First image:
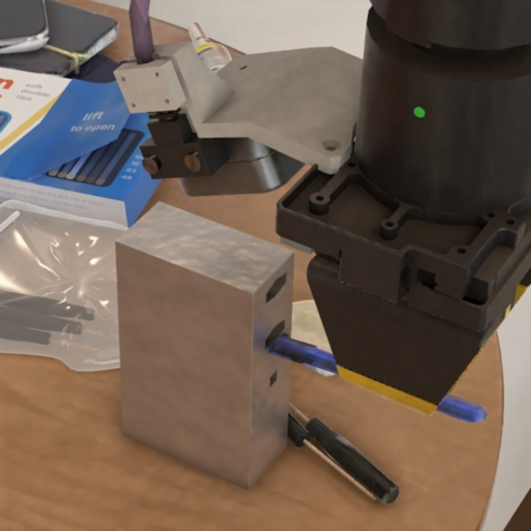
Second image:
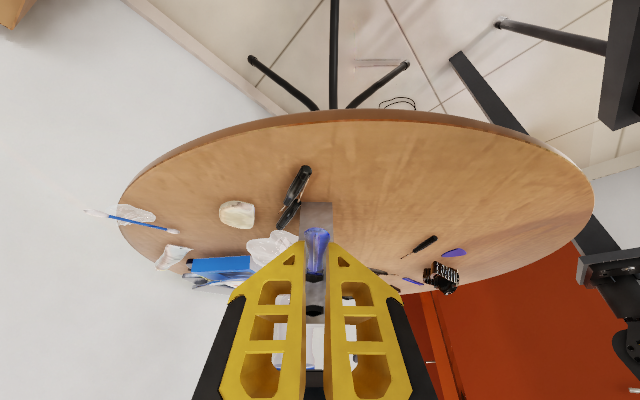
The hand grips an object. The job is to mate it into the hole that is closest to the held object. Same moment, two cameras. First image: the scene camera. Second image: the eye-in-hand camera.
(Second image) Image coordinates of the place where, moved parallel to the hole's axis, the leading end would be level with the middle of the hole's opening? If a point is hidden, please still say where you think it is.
[314, 273]
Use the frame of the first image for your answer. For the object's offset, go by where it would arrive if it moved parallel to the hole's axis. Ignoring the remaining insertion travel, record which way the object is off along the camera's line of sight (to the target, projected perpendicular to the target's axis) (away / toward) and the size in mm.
Away, 1.5 mm
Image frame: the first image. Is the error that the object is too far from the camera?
Yes
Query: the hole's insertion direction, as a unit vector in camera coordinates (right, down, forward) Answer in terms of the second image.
[-0.03, 0.55, 0.84]
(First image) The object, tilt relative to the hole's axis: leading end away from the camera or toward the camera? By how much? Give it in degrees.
2° away
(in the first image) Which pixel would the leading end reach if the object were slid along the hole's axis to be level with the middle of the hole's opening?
[273, 341]
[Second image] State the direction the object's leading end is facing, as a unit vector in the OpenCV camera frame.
[-0.03, 0.50, 0.87]
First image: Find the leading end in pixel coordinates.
[275, 342]
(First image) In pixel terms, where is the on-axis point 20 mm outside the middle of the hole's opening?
[325, 353]
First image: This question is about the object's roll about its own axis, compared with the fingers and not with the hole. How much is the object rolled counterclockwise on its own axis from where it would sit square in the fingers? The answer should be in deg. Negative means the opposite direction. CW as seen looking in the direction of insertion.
-7
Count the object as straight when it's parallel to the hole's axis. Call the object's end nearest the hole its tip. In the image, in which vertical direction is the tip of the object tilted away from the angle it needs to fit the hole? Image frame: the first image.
Down
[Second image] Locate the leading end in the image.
[314, 273]
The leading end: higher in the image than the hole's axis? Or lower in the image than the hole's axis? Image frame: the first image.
lower
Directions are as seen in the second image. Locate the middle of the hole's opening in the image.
[313, 277]
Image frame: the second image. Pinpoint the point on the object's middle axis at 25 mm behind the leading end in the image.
[315, 265]
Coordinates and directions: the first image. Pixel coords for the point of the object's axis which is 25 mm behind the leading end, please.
[338, 364]
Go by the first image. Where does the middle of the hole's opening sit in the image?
[274, 333]
